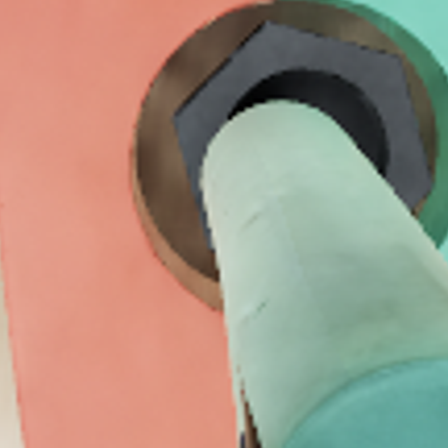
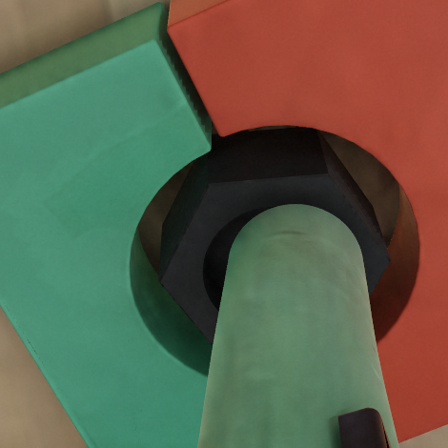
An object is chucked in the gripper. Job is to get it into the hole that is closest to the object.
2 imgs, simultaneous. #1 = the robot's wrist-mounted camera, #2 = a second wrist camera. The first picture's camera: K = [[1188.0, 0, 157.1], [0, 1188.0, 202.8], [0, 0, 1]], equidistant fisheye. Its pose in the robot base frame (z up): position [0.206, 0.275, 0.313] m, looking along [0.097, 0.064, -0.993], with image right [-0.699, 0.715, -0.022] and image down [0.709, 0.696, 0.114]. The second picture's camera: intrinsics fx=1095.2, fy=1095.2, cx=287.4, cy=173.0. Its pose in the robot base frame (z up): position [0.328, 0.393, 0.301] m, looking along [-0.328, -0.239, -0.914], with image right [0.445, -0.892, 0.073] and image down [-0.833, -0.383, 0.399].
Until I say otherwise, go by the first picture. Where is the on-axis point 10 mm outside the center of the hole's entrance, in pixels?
[309, 156]

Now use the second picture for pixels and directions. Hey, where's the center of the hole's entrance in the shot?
[275, 271]

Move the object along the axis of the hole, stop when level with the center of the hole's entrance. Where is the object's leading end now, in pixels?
[292, 249]

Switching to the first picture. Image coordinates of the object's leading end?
[280, 178]

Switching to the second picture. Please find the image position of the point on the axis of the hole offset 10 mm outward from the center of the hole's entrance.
[277, 289]

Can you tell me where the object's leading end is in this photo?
[295, 266]

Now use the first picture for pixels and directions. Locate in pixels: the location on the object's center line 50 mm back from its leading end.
[308, 240]

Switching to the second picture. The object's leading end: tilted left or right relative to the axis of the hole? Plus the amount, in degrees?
Right, 3.4°

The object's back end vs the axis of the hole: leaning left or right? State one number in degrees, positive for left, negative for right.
3.4

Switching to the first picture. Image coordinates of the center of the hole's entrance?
[305, 153]

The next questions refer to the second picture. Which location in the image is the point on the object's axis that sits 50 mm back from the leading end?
[296, 344]

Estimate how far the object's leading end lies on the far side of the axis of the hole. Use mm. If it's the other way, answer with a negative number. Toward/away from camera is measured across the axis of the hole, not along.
-6

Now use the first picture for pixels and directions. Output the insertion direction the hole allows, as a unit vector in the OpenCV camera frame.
[0.02, -0.11, 0.99]

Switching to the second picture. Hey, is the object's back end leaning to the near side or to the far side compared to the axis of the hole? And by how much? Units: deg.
Near side, 8.1°

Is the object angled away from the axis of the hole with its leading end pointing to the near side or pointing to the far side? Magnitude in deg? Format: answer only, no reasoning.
Far side, 8.1°

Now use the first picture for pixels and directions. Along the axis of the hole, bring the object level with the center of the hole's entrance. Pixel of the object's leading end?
[276, 174]
